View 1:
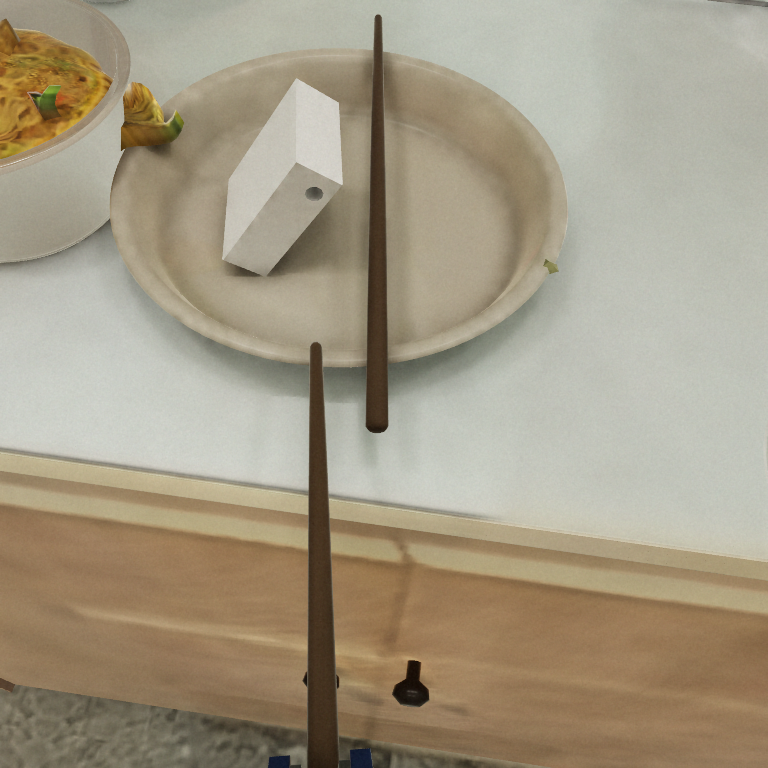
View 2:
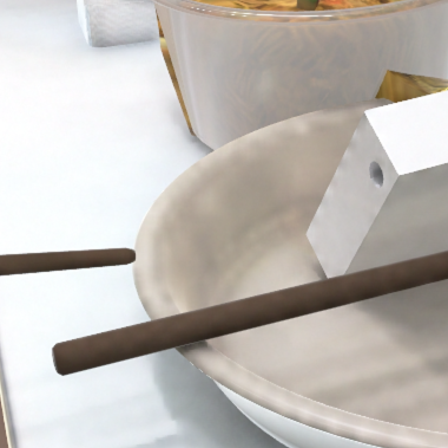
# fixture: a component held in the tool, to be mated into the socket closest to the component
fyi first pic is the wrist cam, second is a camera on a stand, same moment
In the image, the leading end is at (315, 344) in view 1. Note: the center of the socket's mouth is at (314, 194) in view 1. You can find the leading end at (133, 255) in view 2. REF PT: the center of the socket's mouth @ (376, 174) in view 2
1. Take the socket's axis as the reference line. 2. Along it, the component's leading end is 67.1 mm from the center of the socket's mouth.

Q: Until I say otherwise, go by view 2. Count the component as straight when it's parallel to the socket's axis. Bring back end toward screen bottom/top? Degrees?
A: Toward screen bottom, 10°
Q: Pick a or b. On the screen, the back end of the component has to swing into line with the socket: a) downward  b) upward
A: a
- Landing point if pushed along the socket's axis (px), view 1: (313, 203)
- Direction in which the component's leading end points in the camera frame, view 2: [0.91, -0.05, 0.41]
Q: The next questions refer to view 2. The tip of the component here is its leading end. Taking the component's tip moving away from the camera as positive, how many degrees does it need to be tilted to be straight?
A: -6°
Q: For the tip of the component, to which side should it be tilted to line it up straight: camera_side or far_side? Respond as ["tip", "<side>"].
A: ["tip", "camera_side"]
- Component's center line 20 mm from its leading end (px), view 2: (55, 261)
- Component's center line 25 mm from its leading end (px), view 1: (316, 398)
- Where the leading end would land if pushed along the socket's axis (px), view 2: (375, 190)
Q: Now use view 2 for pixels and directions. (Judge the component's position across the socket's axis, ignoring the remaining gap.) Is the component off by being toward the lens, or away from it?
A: Away from the lens, 2.7 mm.
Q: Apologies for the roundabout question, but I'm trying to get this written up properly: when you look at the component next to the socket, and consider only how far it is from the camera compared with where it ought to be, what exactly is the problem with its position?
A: It's too far from the camera
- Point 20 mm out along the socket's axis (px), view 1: (314, 232)
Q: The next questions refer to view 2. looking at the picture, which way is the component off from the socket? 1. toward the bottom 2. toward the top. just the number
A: 1
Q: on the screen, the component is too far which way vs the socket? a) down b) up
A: a
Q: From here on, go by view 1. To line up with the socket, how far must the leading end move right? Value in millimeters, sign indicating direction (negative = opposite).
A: 0.2
